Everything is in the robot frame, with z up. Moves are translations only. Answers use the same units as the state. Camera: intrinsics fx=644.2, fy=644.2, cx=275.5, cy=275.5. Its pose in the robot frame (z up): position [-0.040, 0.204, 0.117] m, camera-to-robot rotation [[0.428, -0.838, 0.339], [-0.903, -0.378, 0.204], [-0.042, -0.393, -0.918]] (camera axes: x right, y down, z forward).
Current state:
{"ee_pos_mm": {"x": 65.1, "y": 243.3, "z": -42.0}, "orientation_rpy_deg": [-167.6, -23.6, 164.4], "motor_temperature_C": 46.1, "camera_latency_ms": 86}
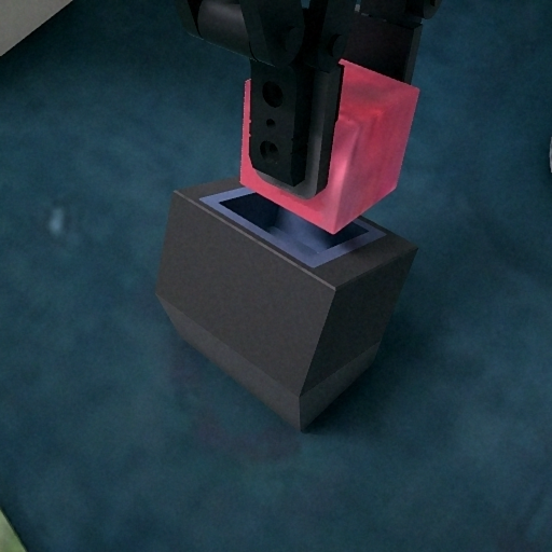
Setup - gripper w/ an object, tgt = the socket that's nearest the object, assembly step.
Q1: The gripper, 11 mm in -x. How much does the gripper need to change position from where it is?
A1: {"x": -11.0, "y": 0.0, "z": 0.0}
